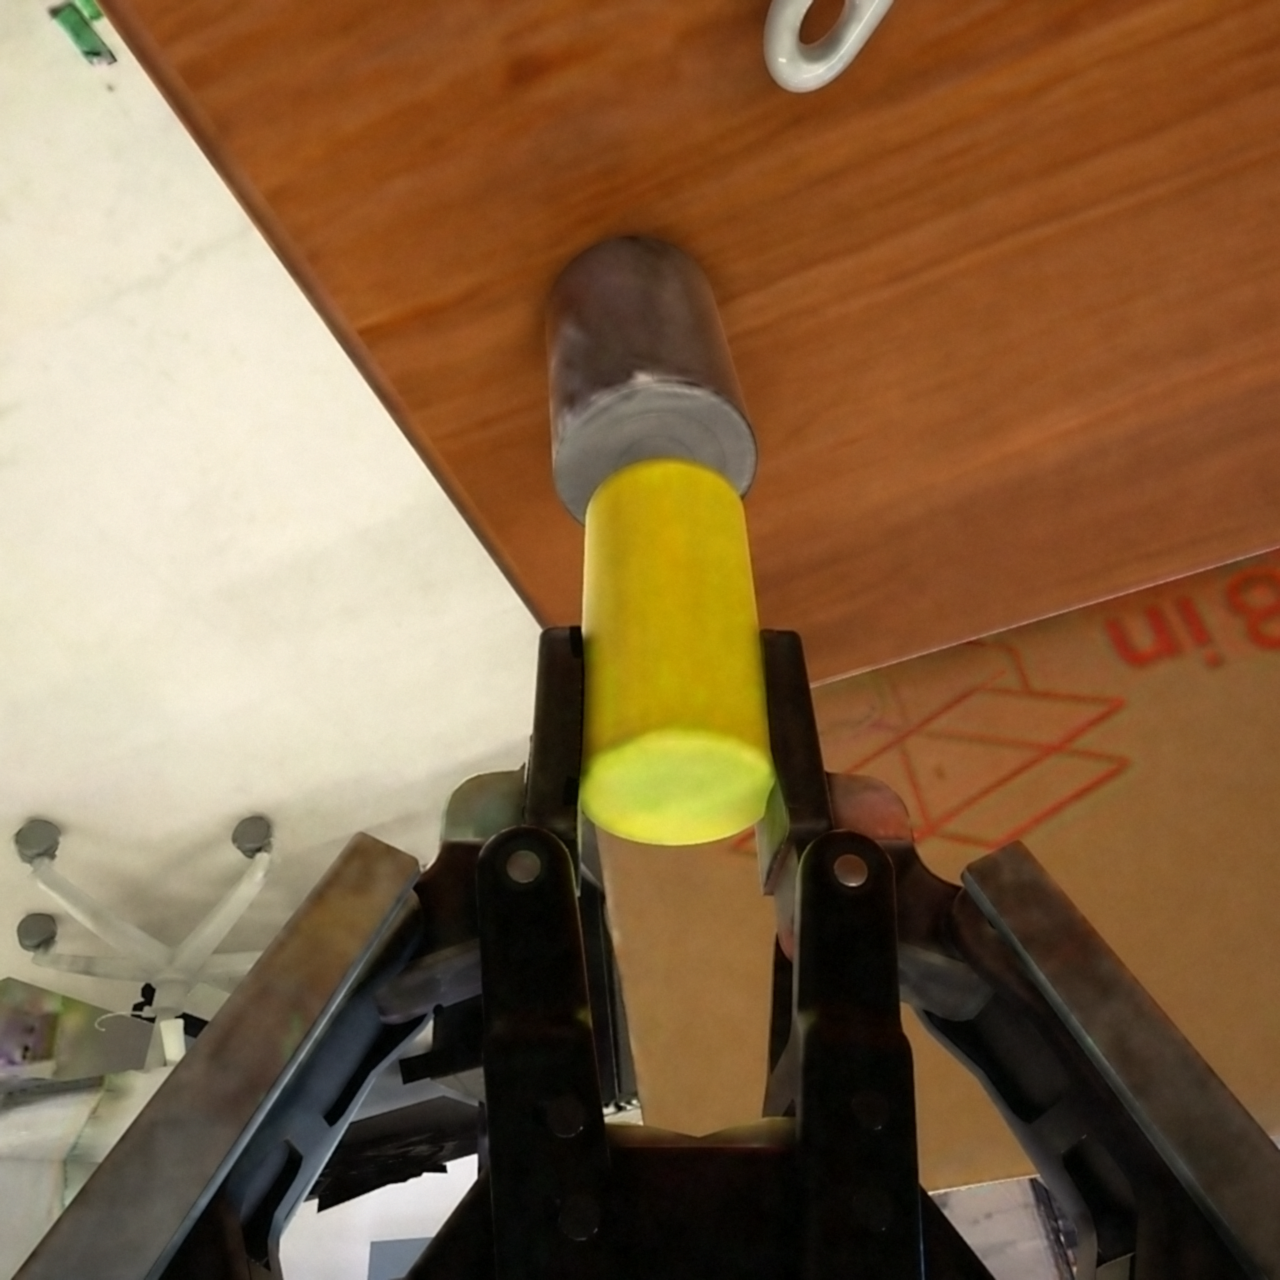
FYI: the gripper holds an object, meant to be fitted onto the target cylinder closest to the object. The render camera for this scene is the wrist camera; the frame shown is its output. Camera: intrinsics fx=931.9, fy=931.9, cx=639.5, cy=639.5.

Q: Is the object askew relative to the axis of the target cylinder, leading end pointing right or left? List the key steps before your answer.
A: Leading end at [664, 518]
50 mm back along its center line: [675, 739]
If it were straight, that would be at [701, 734]
The difference has a component of 27.1 px left
At about 6.53 px/mm, that's 27.1 / 6.53 = 4.2 mm
Its rear end leans asin(4.2 / 50) = 5° that way, so its leading end points right
Final answer: right

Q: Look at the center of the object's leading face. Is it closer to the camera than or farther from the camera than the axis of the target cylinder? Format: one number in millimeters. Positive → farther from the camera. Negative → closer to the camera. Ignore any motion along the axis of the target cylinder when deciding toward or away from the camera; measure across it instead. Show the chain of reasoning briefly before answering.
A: Leading end at [664, 518], target cylinder at [656, 472]
Gap along the axis ≈ 22.5 mm
Pushed straight on, it lands at [652, 446]
Its miss has a component of 26.4 px closer to the camera
Scale that way ≈ 3.88 px/mm
Offset = 26.4 / 3.88 = 6.8 mm
Final answer: -6.8

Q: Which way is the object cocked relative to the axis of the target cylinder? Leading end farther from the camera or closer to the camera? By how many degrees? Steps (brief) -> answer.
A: Leading end at [664, 518]
50 mm back along its center line: [675, 739]
If it were straight, that would be at [701, 734]
The difference has a component of 1.4 px farther from the camera
At about 3.76 px/mm, that's 1.4 / 3.76 = 0.4 mm
Its rear end leans asin(0.4 / 50) = 0° that way
Final answer: 0 degrees
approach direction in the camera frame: [-0.09, -0.75, 0.66]
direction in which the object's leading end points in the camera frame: [-0.01, -0.76, 0.65]
